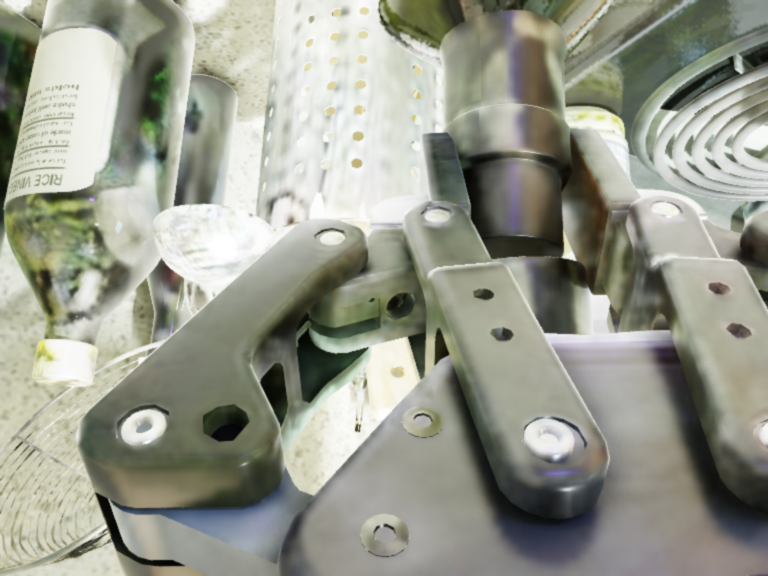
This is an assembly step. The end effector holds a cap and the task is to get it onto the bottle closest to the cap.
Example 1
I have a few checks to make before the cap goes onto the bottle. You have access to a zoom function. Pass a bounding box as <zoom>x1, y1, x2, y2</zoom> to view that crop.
<zoom>390, 160, 600, 370</zoom>
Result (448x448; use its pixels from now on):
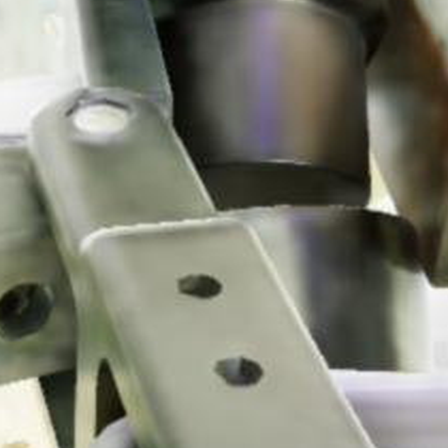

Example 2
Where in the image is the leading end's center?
(270, 238)

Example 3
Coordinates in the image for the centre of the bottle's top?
(249, 206)

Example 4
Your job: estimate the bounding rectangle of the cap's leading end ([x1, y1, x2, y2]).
[125, 203, 421, 267]

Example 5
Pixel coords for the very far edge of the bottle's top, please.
(251, 246)

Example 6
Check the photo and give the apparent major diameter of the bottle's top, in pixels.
240 px

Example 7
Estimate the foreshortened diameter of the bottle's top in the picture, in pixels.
83 px

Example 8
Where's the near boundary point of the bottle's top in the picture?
(247, 161)

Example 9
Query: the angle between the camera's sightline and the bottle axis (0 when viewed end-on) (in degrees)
69 degrees

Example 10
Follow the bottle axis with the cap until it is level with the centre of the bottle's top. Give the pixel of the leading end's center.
(269, 206)

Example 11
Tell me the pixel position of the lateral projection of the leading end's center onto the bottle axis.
(250, 239)

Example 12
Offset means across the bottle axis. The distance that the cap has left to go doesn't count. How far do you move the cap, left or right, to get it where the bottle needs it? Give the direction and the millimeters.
2.0 mm left

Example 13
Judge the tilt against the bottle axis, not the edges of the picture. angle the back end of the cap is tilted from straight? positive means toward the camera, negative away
-7°

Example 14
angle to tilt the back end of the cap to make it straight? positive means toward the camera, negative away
+7°

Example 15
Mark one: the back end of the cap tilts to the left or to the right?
right

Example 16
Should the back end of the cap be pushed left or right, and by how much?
Left, 2°
